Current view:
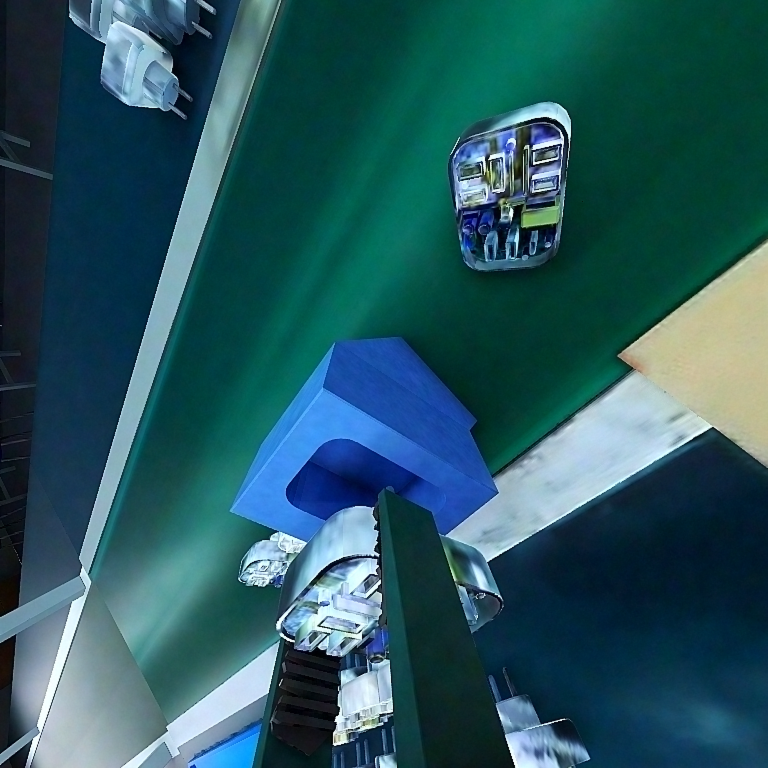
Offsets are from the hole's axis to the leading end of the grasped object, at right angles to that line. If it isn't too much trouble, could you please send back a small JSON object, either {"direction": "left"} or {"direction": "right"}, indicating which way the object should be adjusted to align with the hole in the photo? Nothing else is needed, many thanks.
{"direction": "left"}
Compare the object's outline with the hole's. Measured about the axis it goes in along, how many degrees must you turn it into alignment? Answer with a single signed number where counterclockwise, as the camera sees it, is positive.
-2 degrees
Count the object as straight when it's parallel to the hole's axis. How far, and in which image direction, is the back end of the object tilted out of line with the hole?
5° to the right
